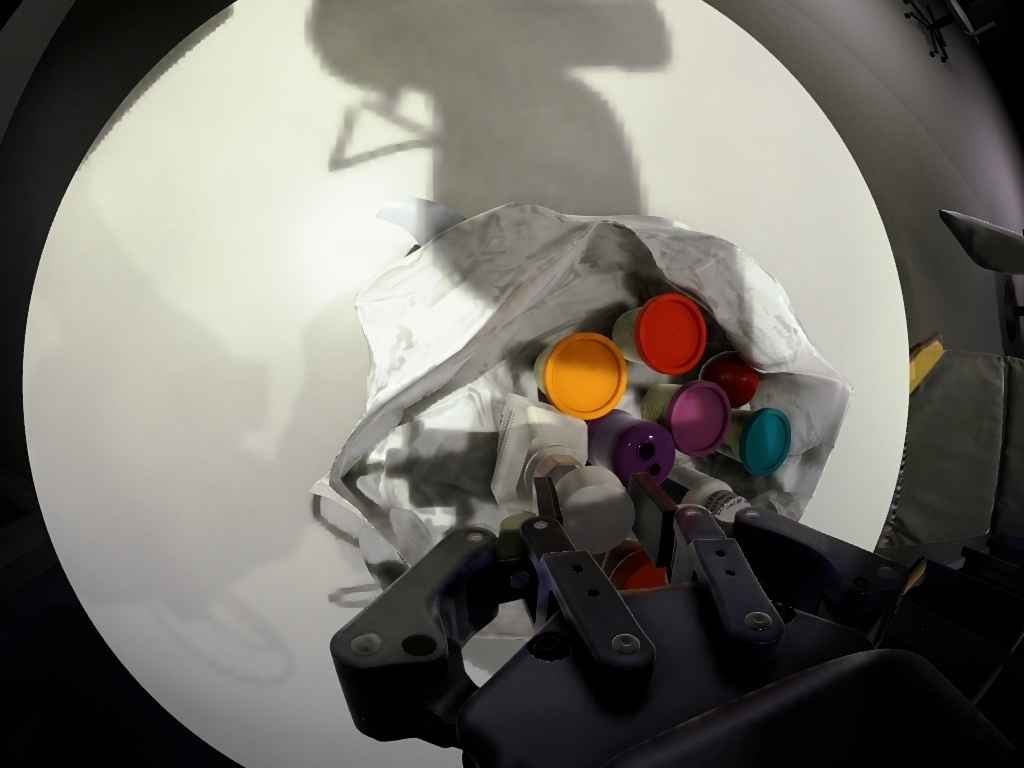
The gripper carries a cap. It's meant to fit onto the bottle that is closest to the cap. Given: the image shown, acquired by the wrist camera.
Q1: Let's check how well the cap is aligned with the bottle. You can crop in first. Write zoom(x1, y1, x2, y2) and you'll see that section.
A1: zoom(500, 430, 620, 550)
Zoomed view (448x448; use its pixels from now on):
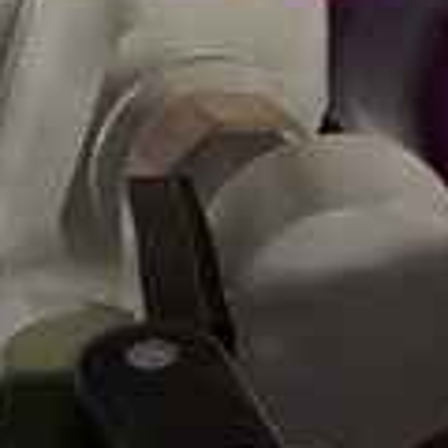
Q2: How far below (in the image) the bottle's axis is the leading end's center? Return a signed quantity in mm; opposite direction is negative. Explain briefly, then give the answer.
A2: Leading end at (327, 264), bottle at (251, 215)
Gap along the axis ≈ 19.7 mm
Pushed straight on, it lands at (269, 209)
Its miss has a component of 4.7 px toward the top of the picture
Scale that way ≈ 7.95 px/mm
Offset = 4.7 / 7.95 = 0.6 mm
Final answer: -0.6
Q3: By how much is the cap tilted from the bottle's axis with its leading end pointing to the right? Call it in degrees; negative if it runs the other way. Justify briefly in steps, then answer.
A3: Leading end at (327, 264)
10 mm back along its center line: (345, 305)
If it were straight, that would be at (362, 296)
The difference has a component of 15.4 px to the left
At about 9.18 px/mm, that's 15.4 / 9.18 = 1.7 mm
Its back end leans asin(1.7 / 10) = 10° that way, so its leading end points to the right
Final answer: 10
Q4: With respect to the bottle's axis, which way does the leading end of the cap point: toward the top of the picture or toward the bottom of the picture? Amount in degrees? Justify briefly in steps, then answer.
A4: Leading end at (327, 264)
10 mm back along its center line: (345, 305)
If it were straight, that would be at (362, 296)
The difference has a component of 7.3 px toward the bottom of the picture
At about 9.06 px/mm, that's 7.3 / 9.06 = 0.8 mm
Its back end leans asin(0.8 / 10) = 5° that way, so its leading end points toward the top of the picture
Final answer: 5 deg up
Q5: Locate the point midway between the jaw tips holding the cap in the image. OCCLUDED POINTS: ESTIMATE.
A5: (330, 251)
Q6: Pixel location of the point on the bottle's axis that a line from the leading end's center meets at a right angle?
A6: (307, 271)
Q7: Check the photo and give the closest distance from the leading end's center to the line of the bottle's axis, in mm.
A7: 2.4
